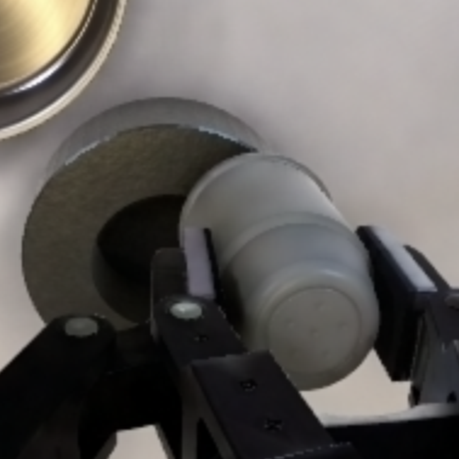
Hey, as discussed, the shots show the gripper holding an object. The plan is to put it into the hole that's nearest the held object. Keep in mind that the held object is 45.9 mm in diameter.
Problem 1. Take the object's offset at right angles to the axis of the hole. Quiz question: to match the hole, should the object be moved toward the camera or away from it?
Away from it
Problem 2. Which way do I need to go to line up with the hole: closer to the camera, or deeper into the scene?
Deeper into the scene.
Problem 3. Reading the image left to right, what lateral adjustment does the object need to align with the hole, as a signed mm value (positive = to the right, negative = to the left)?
-28.5 mm
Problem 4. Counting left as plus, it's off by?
-28.5 mm
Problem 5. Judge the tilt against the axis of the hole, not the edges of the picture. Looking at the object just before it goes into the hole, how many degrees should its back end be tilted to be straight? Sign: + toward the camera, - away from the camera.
-9°
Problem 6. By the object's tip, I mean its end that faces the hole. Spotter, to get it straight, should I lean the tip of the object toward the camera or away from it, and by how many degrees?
Toward the camera, 9°
